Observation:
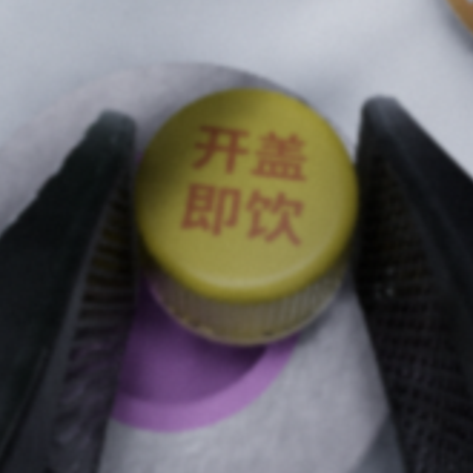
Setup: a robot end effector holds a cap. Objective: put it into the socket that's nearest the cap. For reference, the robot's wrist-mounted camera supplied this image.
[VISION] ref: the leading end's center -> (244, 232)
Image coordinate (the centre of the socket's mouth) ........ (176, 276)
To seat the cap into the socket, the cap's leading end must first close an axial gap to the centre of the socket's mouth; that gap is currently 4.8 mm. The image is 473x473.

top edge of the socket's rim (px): (183, 165)
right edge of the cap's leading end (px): (349, 233)
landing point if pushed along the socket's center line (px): (243, 241)

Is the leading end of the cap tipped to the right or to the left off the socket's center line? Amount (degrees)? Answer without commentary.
right, 1.9°
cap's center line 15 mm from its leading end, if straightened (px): (250, 201)

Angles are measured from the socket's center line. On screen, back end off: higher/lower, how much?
Higher, 7.1°

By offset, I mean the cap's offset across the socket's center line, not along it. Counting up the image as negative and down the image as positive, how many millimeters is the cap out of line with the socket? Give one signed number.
-5.1 mm
